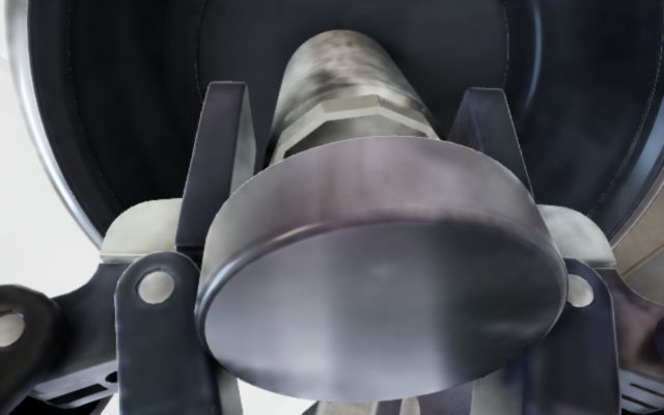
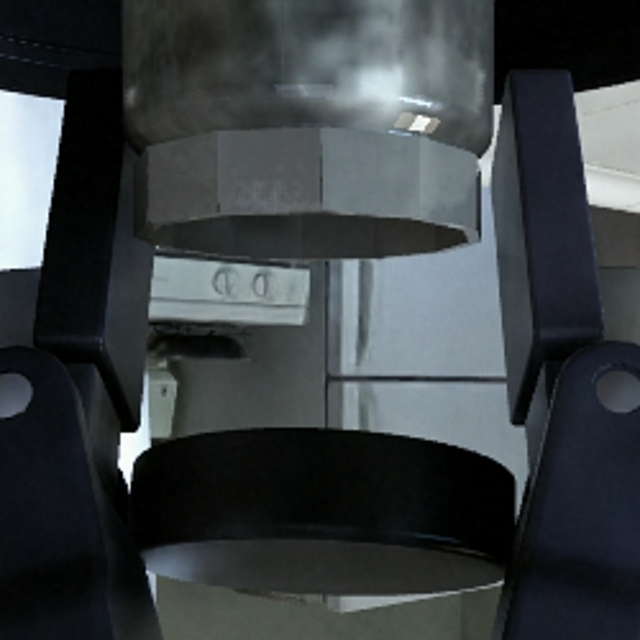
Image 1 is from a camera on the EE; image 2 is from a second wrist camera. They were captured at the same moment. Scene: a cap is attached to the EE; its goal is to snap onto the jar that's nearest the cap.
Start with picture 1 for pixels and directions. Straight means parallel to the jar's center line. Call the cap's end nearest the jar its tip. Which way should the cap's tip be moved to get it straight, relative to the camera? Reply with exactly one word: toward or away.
away
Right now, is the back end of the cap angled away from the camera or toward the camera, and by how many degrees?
Away from the camera, 18 degrees
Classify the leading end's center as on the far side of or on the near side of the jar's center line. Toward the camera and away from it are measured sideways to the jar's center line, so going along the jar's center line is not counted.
near side
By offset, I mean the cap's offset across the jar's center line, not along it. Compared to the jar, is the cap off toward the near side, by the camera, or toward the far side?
Toward the near side, 5.6 mm.
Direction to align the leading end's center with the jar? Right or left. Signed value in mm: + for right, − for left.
0.2
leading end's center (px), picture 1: (370, 262)
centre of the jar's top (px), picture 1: (361, 203)
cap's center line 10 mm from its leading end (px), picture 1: (380, 328)
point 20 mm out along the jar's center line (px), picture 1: (372, 264)
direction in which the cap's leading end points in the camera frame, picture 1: [-0.06, -0.73, 0.68]
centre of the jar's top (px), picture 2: (310, 240)
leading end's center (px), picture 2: (325, 478)
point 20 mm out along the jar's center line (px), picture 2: (311, 418)
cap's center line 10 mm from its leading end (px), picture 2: (321, 562)
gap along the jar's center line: 27.2 mm
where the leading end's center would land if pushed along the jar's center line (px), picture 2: (325, 246)
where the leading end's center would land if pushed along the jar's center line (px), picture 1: (355, 178)
